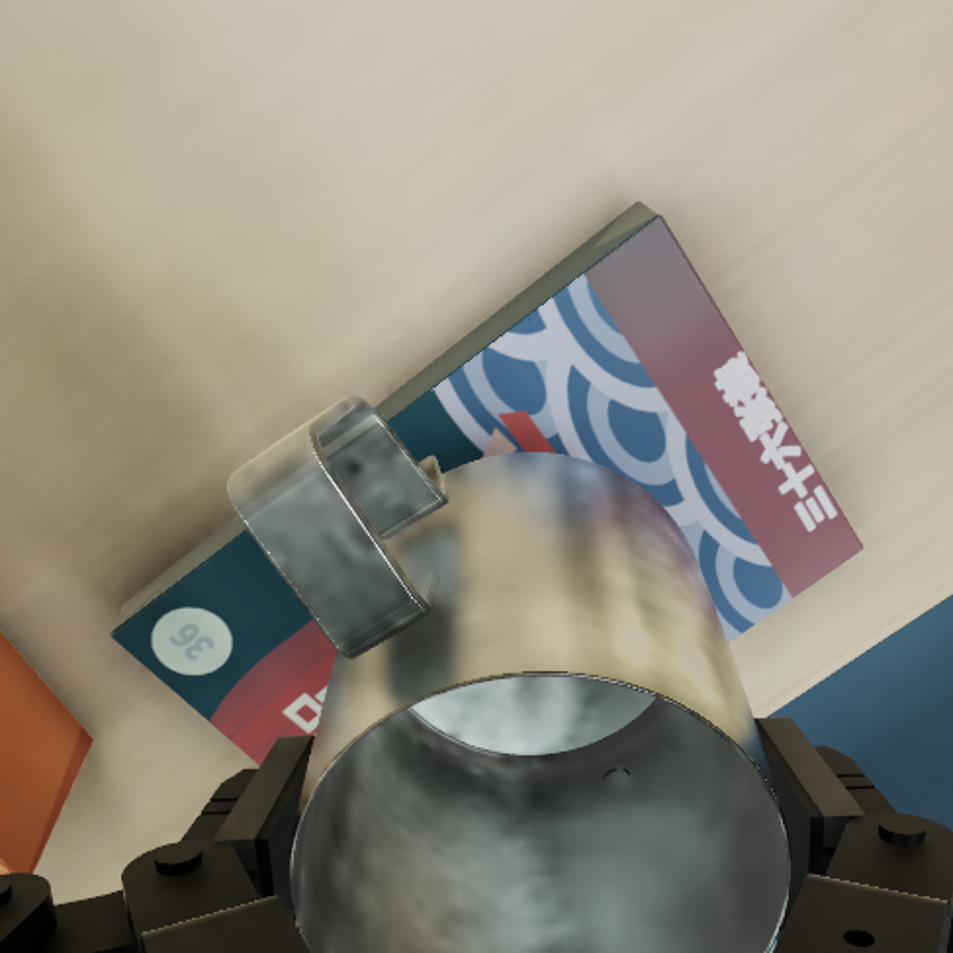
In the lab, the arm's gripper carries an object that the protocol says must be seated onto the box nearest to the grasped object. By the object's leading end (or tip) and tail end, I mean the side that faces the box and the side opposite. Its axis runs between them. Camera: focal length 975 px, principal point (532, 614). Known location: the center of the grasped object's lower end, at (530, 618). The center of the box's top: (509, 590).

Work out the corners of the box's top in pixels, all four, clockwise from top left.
(105, 635), (669, 202), (866, 550), (388, 882)
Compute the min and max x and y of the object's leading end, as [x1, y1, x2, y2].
[358, 450, 700, 762]
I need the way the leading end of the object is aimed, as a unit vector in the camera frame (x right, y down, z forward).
[-0.02, -0.42, 0.91]
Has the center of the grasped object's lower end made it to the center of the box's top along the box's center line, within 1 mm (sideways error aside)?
no
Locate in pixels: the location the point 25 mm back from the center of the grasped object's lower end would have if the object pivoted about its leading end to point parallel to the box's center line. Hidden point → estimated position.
(557, 682)
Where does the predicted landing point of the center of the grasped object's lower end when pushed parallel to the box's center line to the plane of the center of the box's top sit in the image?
(507, 562)
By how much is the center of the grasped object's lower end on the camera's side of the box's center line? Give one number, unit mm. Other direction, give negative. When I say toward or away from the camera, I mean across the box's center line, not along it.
+6.5
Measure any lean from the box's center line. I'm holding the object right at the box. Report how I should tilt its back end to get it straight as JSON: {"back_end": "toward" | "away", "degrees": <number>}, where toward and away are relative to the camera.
{"back_end": "away", "degrees": 6}
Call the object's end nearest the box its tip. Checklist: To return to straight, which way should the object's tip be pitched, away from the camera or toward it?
The tip should be pitched 6° toward the camera.
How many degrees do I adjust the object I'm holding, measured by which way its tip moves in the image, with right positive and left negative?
-9°
